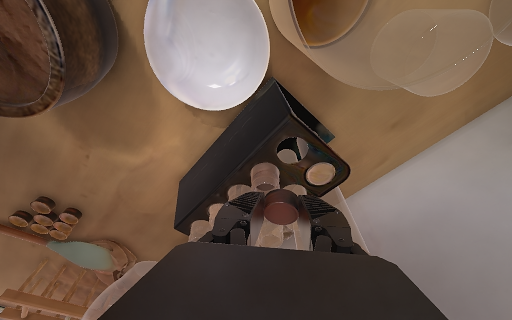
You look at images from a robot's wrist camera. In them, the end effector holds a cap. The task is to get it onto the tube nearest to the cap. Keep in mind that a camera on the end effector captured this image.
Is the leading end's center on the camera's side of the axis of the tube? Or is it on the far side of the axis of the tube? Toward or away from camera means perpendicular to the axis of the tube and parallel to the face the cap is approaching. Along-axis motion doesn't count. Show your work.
Leading end at (281, 201), tube at (265, 192)
Gap along the axis ≈ 15.1 mm
Pushed straight on, it lands at (280, 189)
Its miss has a component of 2.0 px towards the camera
Scale that way ≈ 0.78 px/mm
Offset = 2.0 / 0.78 = 2.6 mm
Answer: Camera's side
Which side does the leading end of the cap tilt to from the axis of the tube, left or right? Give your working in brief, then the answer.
Leading end at (281, 201)
10 mm back along its center line: (281, 209)
If it were straight, that would be at (282, 209)
The difference has a component of 1.6 px left
At about 1.19 px/mm, that's 1.6 / 1.19 = 1.3 mm
Its rear end leans asin(1.3 / 10) = 7° that way, so its leading end points right
Answer: Right
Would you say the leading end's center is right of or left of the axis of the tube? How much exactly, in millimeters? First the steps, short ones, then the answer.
Leading end at (281, 201), tube at (265, 192)
Gap along the axis ≈ 15.1 mm
Pushed straight on, it lands at (280, 189)
Its miss has a component of 14.8 px right
Scale that way ≈ 1.06 px/mm
Offset = 14.8 / 1.06 = 14.0 mm
Answer: 14.0 mm right
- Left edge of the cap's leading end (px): (264, 200)
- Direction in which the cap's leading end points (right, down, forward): [0.14, -0.60, 0.79]
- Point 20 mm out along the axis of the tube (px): (266, 208)
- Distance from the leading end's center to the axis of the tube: 14.2 mm
